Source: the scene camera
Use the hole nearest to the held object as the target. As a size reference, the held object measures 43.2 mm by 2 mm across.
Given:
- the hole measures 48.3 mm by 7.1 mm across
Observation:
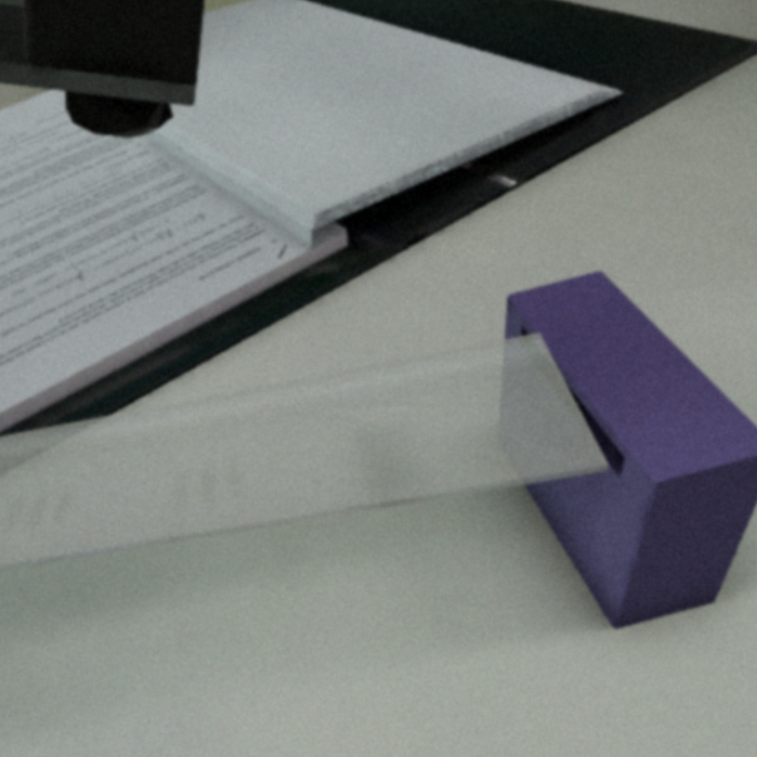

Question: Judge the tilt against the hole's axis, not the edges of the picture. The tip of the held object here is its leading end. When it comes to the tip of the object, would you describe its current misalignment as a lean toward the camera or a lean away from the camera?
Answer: Toward

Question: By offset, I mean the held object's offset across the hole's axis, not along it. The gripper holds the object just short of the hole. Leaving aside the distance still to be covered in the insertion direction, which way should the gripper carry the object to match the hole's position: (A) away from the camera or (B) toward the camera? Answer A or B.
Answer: A

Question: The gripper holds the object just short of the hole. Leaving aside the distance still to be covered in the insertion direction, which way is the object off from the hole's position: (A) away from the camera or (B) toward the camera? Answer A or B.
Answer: B

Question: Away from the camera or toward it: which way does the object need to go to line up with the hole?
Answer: away

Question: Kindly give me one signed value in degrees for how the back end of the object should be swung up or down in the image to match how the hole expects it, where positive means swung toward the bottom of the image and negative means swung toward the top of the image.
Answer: +5°

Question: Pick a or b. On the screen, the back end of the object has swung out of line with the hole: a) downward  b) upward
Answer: b
